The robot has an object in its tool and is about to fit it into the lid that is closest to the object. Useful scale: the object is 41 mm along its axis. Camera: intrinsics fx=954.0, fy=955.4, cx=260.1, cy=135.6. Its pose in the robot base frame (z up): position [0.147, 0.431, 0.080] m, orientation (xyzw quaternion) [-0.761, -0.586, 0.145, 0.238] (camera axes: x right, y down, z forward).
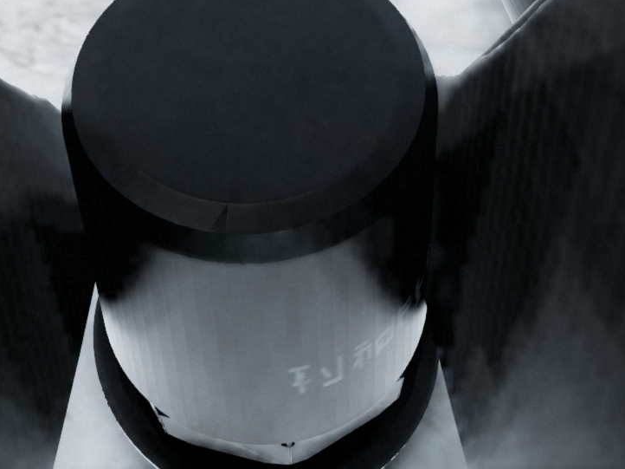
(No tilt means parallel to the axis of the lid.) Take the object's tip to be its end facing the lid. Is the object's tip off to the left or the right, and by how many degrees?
The right, 5.5°
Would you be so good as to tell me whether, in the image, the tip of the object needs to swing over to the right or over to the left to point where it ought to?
It needs to swing 5.5° over to the left.
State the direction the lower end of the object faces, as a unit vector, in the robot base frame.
[0.04, 0.09, -1.00]
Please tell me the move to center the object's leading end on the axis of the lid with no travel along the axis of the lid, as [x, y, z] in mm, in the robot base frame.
[0.0, 0.4, 0.0]
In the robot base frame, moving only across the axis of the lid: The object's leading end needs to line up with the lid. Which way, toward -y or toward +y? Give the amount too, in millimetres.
0.4 mm +y
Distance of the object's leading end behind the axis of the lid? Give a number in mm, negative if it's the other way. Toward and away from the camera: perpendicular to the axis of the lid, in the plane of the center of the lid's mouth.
-0.2
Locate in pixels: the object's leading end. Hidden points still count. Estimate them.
[266, 312]
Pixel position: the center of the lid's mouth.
[268, 322]
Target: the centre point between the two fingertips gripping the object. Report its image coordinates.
[251, 88]
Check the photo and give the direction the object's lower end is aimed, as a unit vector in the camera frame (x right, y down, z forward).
[0.04, 0.55, 0.84]
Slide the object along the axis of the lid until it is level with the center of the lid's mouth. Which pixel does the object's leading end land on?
[264, 324]
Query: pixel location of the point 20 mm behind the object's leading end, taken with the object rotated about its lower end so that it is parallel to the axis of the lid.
[281, 223]
